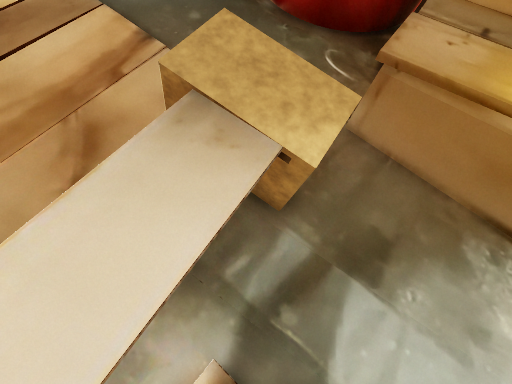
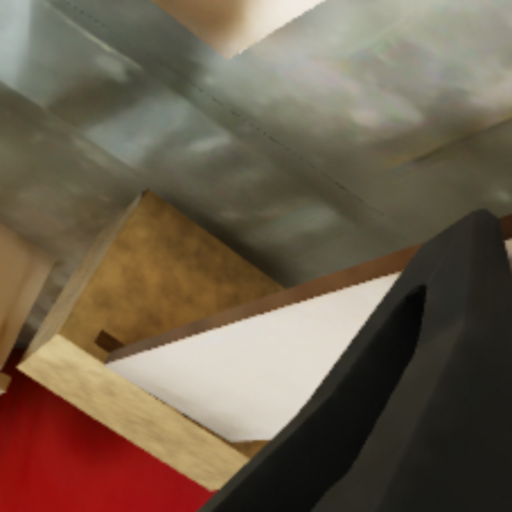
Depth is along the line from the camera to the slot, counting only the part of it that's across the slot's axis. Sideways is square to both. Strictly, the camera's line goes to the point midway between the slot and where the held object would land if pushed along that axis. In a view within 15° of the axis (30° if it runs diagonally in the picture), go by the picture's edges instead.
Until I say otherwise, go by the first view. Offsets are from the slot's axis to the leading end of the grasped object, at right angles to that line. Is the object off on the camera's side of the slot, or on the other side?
the camera's side

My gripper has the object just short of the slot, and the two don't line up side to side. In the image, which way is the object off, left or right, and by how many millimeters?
Left, 6.7 mm

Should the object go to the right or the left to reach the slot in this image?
The right

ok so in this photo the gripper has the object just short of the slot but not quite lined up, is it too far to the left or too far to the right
too far to the left

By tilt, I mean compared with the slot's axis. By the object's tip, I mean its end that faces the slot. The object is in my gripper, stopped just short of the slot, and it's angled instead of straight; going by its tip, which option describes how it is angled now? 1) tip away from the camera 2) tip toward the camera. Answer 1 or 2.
1

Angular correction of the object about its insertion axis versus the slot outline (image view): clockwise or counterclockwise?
clockwise
